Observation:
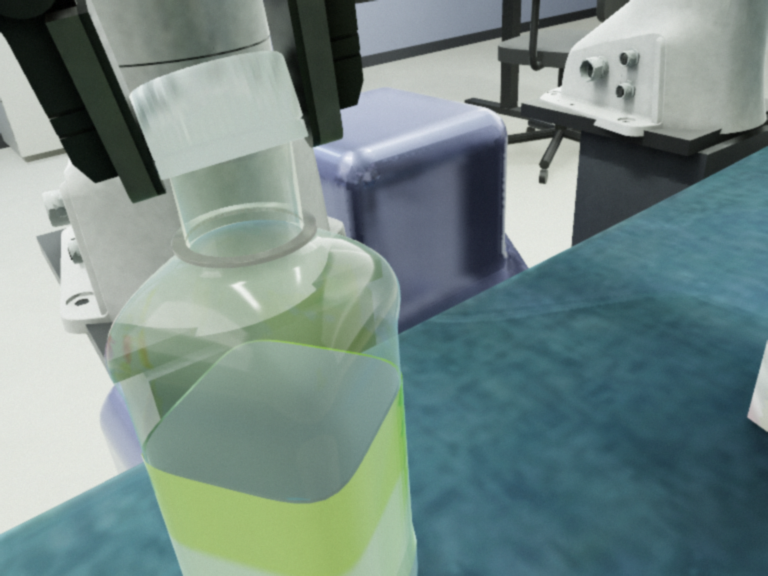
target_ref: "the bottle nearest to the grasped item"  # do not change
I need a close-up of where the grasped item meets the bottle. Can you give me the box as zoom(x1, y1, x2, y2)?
zoom(130, 0, 400, 270)
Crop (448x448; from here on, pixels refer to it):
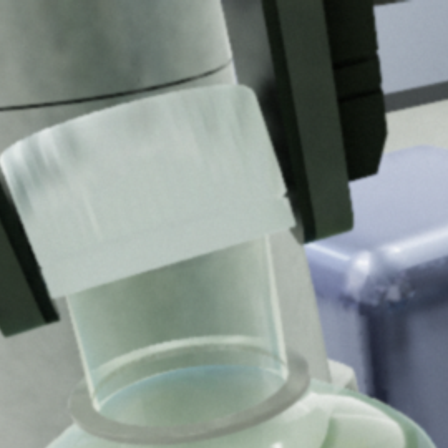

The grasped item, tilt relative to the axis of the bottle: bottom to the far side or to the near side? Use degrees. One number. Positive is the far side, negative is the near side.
-17

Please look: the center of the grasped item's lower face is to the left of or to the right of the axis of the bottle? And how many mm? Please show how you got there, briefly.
Bottom at x=175, y=262, bottle at x=190, y=380
Gap along the axis ≈ 16.3 mm
Pushed straight on, it lands at x=197, y=380
Its miss has a component of 6.7 px right
Scale that way ≈ 7.64 px/mm
Offset = 6.7 / 7.64 = 0.9 mm
Final answer: 0.9 mm right

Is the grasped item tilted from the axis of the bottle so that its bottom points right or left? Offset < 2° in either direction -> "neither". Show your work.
Bottom at x=175, y=262
10 mm back along its center line: x=147, y=182
If it were straight, that would be at x=160, y=182
The difference has a component of 12.2 px left
At about 8.35 px/mm, that's 12.2 / 8.35 = 1.5 mm
Its top leans asin(1.5 / 10) = 9° that way, so its bottom points right
Final answer: right

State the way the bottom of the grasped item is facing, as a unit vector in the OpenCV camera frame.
[0.28, 0.93, 0.25]

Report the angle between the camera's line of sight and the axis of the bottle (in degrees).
67

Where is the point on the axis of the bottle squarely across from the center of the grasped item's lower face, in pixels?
x=168, y=262

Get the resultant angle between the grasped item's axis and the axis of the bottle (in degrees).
19

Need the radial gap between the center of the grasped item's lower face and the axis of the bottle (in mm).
0.9
